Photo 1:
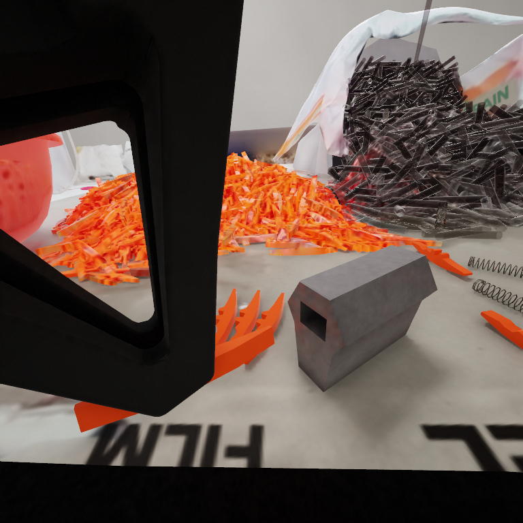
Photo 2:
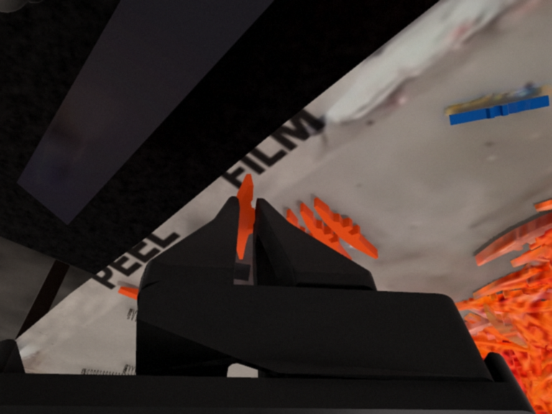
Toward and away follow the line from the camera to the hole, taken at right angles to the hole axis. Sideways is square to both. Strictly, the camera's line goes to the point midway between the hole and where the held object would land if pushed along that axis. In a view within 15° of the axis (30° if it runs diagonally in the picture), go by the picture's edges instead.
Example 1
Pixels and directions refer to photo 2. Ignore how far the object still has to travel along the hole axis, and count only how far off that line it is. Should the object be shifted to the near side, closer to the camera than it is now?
No
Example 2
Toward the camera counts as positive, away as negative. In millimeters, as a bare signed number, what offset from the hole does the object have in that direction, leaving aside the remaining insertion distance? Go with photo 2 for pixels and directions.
2.0
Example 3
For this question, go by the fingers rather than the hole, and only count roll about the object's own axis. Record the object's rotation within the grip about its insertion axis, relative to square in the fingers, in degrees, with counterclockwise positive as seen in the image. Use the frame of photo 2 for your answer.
+10°
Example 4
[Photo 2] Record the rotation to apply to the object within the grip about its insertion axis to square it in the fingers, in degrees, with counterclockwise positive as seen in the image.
-10°
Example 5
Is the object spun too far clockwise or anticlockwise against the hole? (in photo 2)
anticlockwise
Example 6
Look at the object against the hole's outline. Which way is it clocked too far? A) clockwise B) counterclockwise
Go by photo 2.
B
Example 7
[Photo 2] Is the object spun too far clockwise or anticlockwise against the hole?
anticlockwise
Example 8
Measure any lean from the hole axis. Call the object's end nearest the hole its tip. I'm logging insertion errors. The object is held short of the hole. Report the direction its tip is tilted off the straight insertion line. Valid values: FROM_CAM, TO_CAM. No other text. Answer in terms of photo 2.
FROM_CAM
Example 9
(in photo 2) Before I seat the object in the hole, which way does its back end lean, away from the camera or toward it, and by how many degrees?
Toward the camera, by 4 degrees.
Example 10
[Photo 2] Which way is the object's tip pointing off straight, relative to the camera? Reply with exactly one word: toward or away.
away
